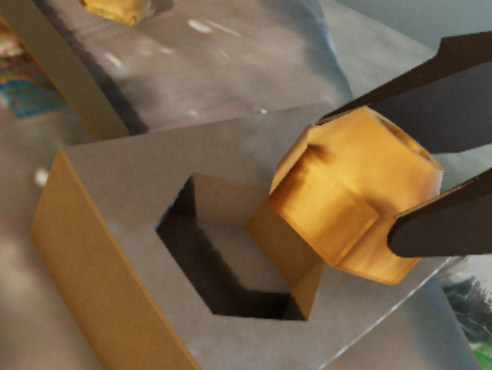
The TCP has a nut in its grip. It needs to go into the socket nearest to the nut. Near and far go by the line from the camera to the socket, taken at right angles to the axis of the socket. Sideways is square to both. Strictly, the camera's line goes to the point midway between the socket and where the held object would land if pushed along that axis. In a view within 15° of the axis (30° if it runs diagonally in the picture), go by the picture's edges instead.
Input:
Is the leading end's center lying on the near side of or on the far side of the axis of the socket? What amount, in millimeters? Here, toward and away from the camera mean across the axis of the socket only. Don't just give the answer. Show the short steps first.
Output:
Leading end at [330, 227], socket at [247, 244]
Gap along the axis ≈ 4.2 mm
Pushed straight in, it lands at [316, 243]
Its miss has a component of 45.9 px to the far side
Scale that way ≈ 4.22 px/mm
Offset = 45.9 / 4.22 = 10.9 mm
=> 10.9 mm to the far side
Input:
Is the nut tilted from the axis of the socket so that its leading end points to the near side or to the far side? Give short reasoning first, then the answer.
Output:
If it were straight, the nut would be seen about 53° from end-on
It's seen about 72° from end-on
Its back end leans 72 - 53 = 19° to the far side, so its leading end points to the near side
=> Near side
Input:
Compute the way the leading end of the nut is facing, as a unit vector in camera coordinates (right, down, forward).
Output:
[-0.57, 0.80, 0.19]
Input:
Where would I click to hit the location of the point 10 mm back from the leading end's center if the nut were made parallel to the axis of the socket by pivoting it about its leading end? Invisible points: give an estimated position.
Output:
[366, 187]
